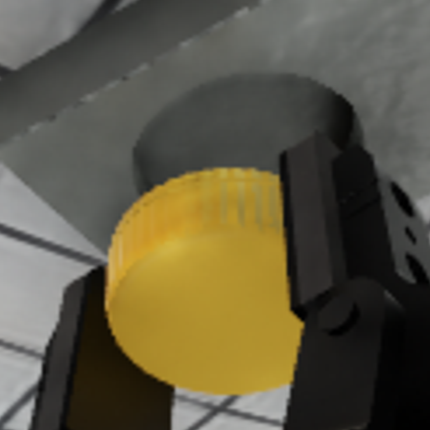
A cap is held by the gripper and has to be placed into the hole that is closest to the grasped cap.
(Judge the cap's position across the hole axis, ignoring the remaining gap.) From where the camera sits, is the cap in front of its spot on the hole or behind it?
behind

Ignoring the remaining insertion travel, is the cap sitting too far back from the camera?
Yes.

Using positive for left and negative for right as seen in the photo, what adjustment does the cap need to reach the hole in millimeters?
-6.3 mm

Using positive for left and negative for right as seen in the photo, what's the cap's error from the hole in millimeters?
+6.3 mm

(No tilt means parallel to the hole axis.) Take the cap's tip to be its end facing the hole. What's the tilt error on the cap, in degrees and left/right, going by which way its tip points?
6° right

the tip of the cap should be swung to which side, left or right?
left

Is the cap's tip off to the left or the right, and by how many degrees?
The right, 6°

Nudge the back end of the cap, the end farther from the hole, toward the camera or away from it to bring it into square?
Away from it

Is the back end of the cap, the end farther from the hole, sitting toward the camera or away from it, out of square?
Toward the camera
